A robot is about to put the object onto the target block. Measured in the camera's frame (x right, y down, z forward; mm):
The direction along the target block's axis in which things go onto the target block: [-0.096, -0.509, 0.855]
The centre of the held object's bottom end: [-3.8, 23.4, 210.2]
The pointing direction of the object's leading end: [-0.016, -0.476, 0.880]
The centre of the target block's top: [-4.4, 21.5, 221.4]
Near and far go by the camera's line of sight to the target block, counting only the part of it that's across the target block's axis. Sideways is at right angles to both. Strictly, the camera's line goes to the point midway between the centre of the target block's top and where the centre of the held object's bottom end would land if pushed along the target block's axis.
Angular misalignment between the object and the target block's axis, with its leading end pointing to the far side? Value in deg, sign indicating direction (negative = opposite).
3
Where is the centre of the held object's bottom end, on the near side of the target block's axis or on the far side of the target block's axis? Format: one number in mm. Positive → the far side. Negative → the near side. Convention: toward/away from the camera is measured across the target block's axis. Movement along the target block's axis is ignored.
-4.1
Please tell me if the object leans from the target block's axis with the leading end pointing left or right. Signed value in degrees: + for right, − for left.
4
